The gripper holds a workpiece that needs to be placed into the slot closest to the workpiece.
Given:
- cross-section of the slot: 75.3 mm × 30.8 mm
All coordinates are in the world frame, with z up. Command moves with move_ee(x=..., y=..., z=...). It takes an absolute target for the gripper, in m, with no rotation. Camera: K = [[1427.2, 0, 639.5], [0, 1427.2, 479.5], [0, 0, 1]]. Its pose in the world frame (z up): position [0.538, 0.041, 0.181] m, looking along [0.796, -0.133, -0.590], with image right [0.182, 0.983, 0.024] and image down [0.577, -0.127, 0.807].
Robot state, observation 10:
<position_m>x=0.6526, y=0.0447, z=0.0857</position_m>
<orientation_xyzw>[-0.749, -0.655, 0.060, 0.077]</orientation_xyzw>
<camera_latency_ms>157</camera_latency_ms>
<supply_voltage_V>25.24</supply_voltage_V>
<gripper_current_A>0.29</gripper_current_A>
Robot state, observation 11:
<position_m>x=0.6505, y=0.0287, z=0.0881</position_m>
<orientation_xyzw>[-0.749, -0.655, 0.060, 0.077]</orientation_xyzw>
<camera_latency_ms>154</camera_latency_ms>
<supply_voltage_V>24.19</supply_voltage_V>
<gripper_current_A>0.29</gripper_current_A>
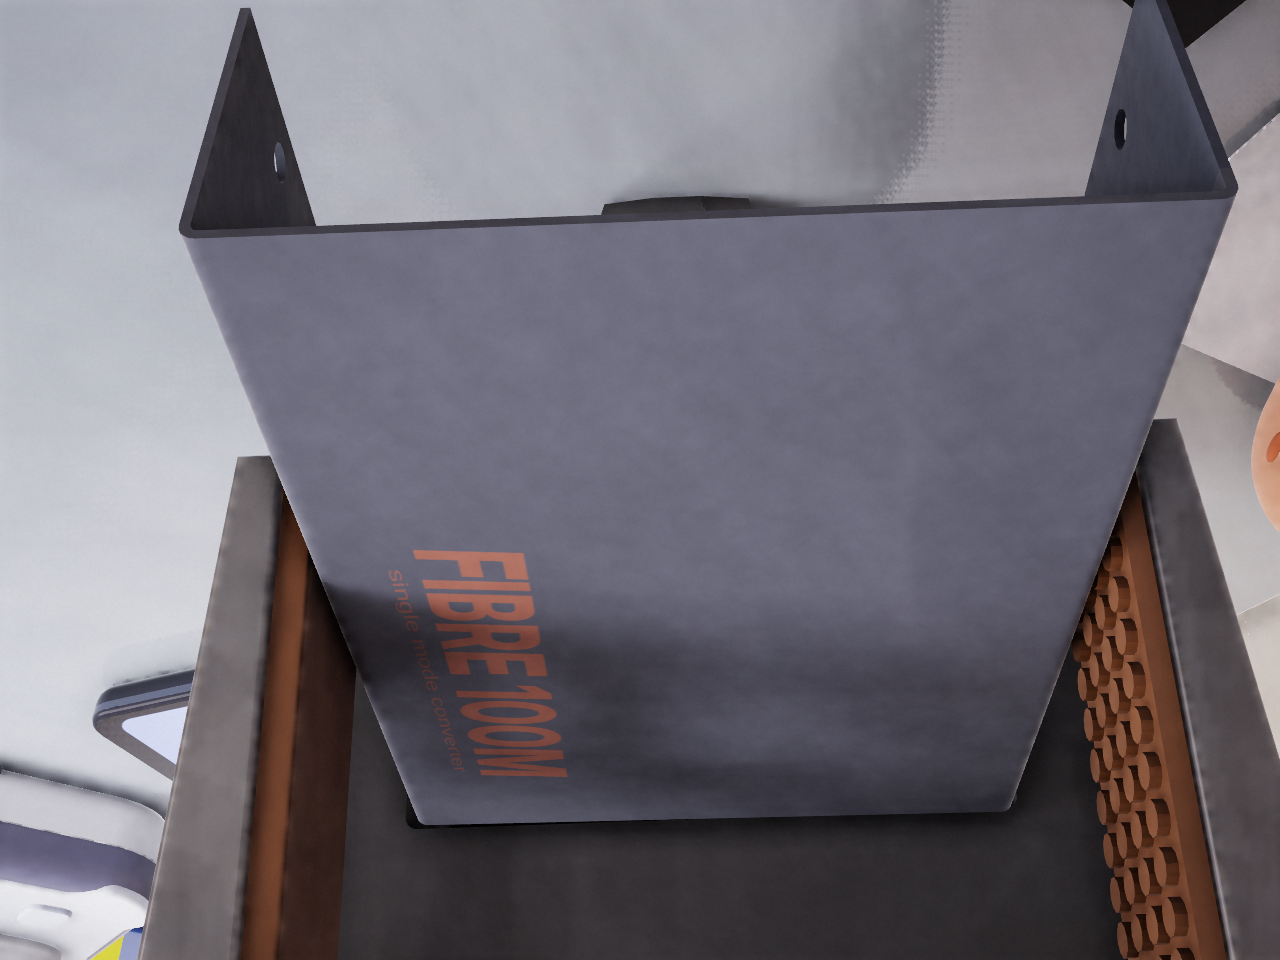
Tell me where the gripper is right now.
x=0.6505, y=0.0287, z=0.0881
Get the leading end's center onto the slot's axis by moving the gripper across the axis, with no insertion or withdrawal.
move_ee(x=0.6505, y=0.0284, z=0.0836)
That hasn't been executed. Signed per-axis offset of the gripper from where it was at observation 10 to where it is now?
x=-0.0021, y=-0.0160, z=0.0024
